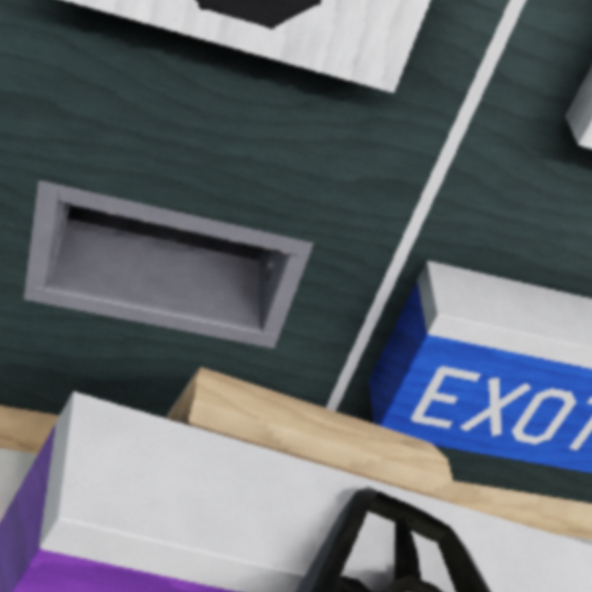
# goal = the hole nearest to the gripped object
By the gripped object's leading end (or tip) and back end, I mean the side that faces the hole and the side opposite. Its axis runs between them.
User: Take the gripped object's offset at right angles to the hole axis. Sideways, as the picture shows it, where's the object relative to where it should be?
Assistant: Too far right
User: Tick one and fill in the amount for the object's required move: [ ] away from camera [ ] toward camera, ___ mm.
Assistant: Away from camera, 13.8 mm
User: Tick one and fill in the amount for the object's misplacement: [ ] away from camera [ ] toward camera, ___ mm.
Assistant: Toward camera, 13.8 mm
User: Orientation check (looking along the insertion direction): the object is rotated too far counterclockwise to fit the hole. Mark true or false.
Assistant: False
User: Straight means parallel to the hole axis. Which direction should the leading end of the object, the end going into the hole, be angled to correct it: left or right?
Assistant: right
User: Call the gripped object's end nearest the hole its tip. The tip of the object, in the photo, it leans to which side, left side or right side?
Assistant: left
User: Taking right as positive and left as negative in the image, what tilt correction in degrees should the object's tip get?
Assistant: 3°
